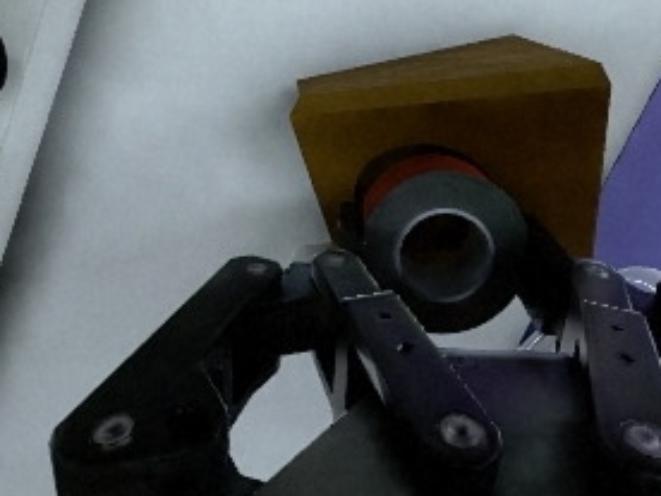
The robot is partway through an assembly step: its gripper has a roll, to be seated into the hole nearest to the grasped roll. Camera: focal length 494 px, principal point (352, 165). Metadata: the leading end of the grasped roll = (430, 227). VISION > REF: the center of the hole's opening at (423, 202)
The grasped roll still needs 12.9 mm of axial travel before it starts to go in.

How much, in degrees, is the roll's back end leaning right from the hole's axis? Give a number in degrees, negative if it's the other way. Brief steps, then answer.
Leading end at (430, 227)
20 mm back along its center line: (440, 248)
If it were straight, that would be at (427, 272)
The difference has a component of 11.1 px right
At about 3.25 px/mm, that's 11.1 / 3.25 = 3.4 mm
Its back end leans asin(3.4 / 20) = 10° that way, so its leading end points left
Answer: 10
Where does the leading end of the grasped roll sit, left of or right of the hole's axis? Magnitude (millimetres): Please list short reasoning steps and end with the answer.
Leading end at (430, 227), hole at (423, 202)
Gap along the axis ≈ 12.9 mm
Pushed straight in, it lands at (432, 202)
Its miss has a component of 8.5 px right
Scale that way ≈ 2.74 px/mm
Offset = 8.5 / 2.74 = 3.1 mm
Answer: Right, 3.1 mm
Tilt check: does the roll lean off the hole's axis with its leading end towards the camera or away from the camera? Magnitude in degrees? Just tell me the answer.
Away, 27°
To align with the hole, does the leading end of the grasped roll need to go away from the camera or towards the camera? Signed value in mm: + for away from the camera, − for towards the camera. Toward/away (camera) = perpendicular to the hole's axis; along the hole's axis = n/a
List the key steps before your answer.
Leading end at (430, 227), hole at (423, 202)
Gap along the axis ≈ 12.9 mm
Pushed straight in, it lands at (432, 202)
Its miss has a component of 1.3 px towards the camera
Scale that way ≈ 2.0 px/mm
Offset = 1.3 / 2.0 = 0.6 mm
Answer: 0.6
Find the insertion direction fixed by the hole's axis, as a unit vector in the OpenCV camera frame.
[0.17, -0.62, 0.77]
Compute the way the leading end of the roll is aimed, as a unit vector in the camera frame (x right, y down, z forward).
[0.00, -0.20, 0.98]
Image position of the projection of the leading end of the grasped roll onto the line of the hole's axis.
(421, 227)
